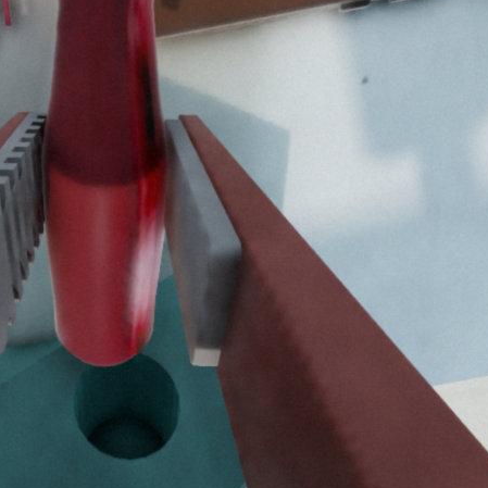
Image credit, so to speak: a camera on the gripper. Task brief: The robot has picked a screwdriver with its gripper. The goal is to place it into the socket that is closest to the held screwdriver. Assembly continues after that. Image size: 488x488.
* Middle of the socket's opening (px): (126, 397)
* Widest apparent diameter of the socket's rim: 111 px
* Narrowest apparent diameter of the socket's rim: 105 px
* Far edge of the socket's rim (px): (124, 350)
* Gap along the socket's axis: 14.1 mm
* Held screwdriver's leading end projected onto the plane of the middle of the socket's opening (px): (105, 376)
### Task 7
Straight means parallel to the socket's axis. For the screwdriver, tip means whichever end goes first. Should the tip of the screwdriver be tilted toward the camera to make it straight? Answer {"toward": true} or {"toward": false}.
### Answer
{"toward": false}
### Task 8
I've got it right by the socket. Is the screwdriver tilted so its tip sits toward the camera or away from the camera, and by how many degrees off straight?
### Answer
Tip toward the camera, 4°
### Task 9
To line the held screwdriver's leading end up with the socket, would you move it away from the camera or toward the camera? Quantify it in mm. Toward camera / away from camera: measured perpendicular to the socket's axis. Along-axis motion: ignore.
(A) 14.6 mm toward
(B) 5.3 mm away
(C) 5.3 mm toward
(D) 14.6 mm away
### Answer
C
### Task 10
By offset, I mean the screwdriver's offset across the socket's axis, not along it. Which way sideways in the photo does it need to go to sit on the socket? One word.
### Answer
right
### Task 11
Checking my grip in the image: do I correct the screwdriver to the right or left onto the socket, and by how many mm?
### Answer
Right, 5.1 mm
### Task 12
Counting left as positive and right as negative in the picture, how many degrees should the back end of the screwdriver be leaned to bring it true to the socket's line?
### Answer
2°
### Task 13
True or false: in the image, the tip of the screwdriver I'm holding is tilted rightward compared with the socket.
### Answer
False
